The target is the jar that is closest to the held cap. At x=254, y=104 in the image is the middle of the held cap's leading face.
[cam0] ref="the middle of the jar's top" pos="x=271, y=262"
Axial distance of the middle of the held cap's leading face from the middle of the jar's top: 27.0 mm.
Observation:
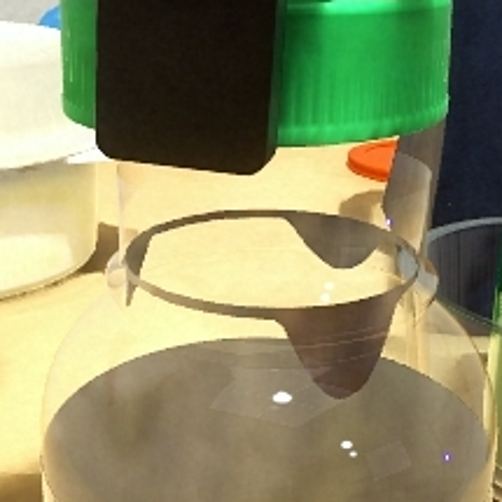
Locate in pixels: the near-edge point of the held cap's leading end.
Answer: x=251, y=148

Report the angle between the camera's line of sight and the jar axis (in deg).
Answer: 70°

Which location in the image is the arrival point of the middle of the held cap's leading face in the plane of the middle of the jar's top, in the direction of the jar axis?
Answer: x=252, y=264

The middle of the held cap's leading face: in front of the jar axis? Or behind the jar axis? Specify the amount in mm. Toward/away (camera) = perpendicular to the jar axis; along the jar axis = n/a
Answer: in front, 0.8 mm

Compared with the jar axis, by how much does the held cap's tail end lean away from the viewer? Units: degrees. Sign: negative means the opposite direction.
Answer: -1

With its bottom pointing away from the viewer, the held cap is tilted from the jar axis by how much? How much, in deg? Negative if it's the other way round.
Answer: 1
